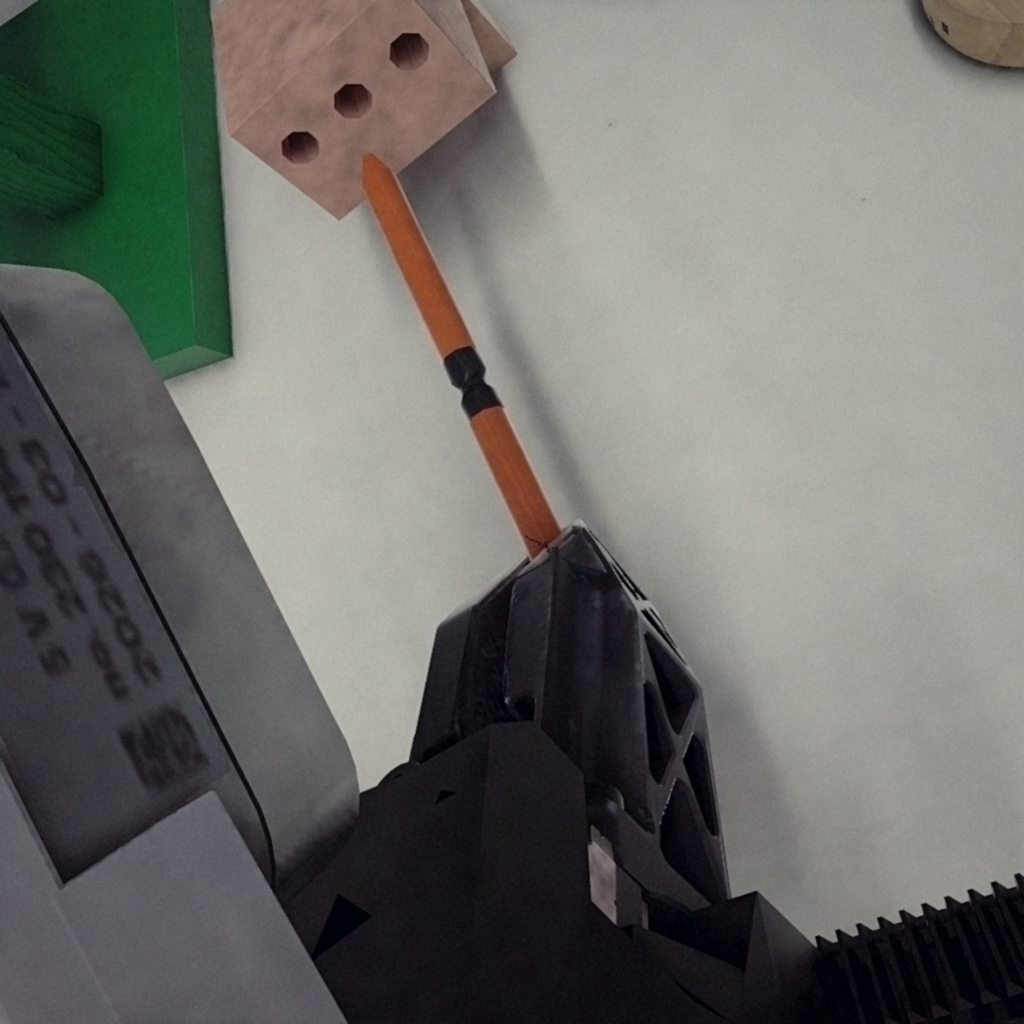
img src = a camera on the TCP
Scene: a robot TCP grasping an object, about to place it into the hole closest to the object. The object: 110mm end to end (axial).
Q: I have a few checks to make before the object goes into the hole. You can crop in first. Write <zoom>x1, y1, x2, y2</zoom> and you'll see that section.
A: <zoom>260, 40, 500, 280</zoom>
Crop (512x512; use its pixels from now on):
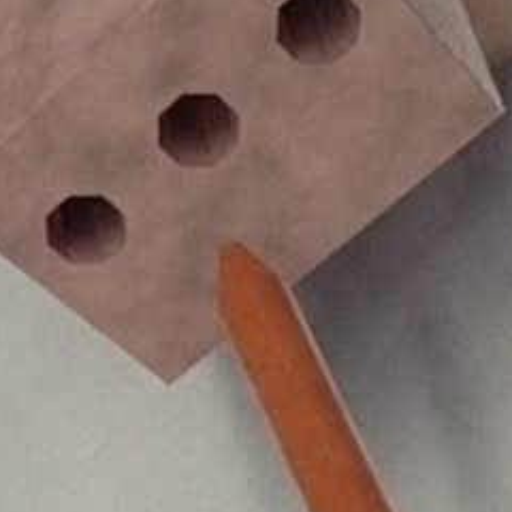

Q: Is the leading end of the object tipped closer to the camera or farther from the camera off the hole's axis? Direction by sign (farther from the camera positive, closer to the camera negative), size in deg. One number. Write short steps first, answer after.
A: If it were straight, the object would be seen about 38° from end-on
It's seen about 50° from end-on
Its rear end leans 50 - 38 = 12° farther from the camera, so its leading end points closer to the camera
=> -12

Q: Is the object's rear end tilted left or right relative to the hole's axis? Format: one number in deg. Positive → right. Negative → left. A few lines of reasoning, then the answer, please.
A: Leading end at (230, 251)
20 mm back along its center line: (307, 418)
If it were straight, that would be at (269, 397)
The difference has a component of 32.1 px right
At about 11.27 px/mm, that's 32.1 / 11.27 = 2.8 mm
Its rear end leans asin(2.8 / 20) = 8° that way, so its leading end points left
=> 8

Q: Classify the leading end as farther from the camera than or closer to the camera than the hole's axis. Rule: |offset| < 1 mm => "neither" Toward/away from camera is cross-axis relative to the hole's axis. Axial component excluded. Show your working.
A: Leading end at (230, 251), hole at (198, 131)
Gap along the axis ≈ 18.8 mm
Pushed straight in, it lands at (198, 128)
Its miss has a component of 2.4 px closer to the camera
Scale that way ≈ 9.32 px/mm
Offset = 2.4 / 9.32 = 0.3 mm
=> neither
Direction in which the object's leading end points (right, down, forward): [-0.39, -0.87, 0.31]
